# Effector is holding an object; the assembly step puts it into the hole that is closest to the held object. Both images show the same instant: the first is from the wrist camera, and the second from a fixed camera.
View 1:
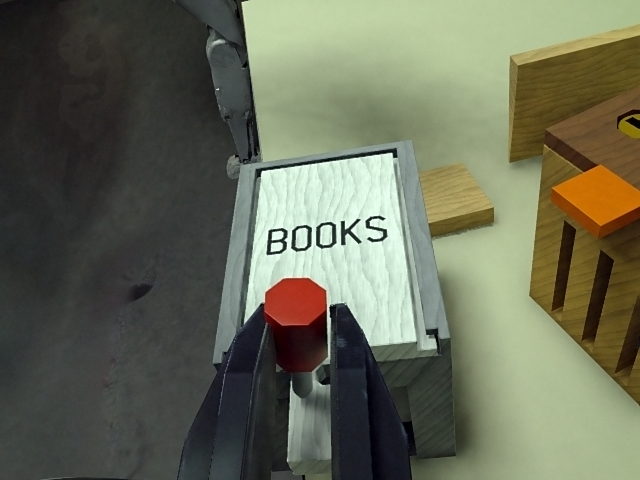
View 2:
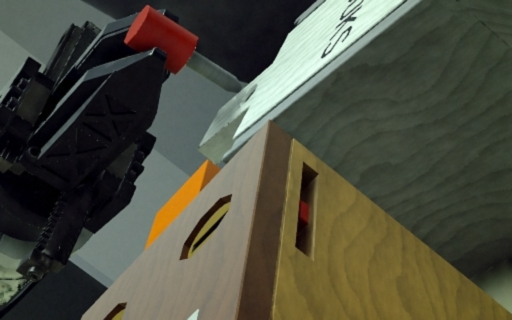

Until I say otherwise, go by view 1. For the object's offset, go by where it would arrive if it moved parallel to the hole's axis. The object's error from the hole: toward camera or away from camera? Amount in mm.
Toward camera, 5 mm.

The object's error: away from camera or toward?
Toward the camera.

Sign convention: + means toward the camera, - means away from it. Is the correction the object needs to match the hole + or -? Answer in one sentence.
The correction is -.

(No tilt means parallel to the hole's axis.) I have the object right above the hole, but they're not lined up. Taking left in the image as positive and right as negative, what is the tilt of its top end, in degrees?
-8.7°

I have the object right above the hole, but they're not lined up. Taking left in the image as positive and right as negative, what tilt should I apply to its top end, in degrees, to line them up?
8.7°

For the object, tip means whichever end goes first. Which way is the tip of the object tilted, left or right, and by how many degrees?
Left, 8.7 degrees

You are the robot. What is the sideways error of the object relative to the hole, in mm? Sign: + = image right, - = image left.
-9 mm

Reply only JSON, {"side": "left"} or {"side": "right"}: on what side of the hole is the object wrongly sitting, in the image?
{"side": "left"}

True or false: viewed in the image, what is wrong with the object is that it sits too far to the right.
False
